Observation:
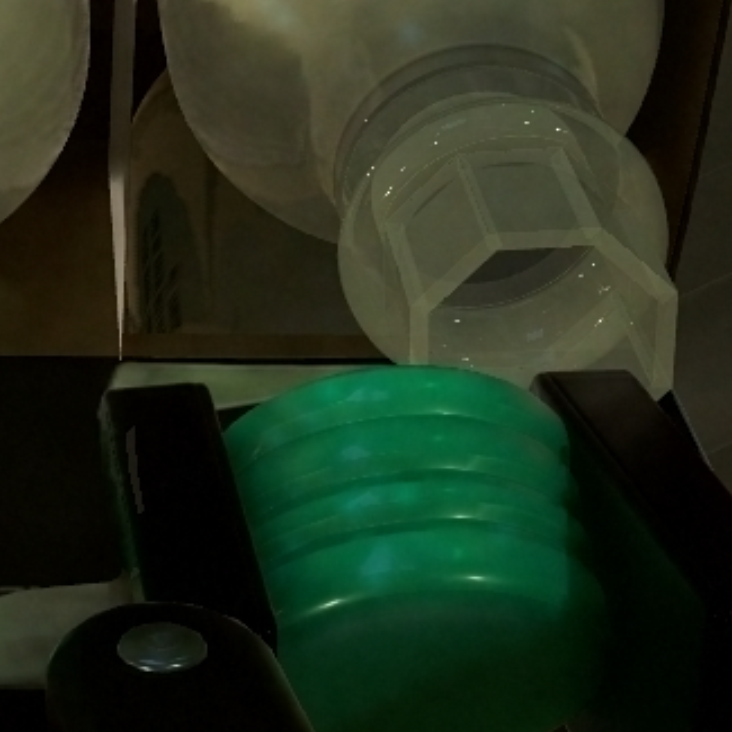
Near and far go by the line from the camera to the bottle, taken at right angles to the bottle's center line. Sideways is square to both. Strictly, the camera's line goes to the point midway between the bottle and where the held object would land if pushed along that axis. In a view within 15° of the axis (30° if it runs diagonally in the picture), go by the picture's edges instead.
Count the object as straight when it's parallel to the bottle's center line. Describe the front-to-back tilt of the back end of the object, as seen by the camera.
Leaning away from the camera
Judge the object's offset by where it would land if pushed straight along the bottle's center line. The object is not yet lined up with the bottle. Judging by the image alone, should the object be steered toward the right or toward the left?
Toward the right
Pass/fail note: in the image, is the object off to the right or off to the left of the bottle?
Off to the left
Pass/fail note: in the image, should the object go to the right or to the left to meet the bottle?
To the right
